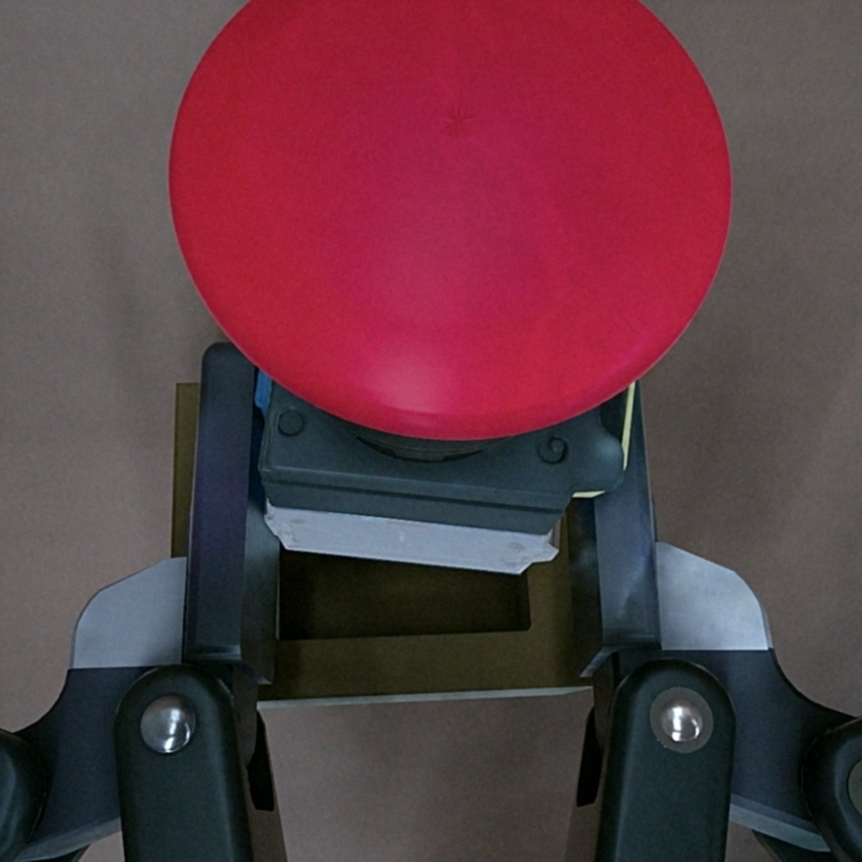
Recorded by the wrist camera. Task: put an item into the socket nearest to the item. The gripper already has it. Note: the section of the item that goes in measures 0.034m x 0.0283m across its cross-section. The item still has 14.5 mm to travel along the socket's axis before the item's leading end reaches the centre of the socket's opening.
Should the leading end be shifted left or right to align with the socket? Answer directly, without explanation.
left
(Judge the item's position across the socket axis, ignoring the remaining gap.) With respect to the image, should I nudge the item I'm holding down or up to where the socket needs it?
down
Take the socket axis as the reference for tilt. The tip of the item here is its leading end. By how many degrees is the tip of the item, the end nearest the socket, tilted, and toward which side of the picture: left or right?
2° to the right
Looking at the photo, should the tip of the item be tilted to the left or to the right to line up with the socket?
To the left.
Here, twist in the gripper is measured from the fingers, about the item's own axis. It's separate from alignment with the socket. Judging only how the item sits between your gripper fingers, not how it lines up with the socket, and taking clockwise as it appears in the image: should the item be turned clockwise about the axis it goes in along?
No
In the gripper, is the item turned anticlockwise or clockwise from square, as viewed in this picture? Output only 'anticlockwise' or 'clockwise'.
clockwise
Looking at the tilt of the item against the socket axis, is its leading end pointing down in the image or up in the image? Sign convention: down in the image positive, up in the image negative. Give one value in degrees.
1
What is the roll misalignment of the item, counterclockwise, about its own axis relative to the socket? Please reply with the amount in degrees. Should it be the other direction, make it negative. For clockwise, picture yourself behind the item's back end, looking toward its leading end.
-8
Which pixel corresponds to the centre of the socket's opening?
[400, 528]
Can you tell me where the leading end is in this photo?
[413, 466]
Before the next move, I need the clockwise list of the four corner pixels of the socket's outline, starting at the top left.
[274, 429], [515, 424], [531, 630], [274, 640]
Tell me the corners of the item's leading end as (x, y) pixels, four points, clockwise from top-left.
[313, 363], [531, 386], [518, 577], [286, 553]
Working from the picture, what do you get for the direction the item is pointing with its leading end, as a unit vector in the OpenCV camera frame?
[-0.05, 0.31, 0.95]
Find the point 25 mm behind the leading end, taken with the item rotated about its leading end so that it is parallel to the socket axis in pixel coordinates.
[428, 410]
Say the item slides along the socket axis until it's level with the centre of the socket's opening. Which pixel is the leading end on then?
[406, 491]
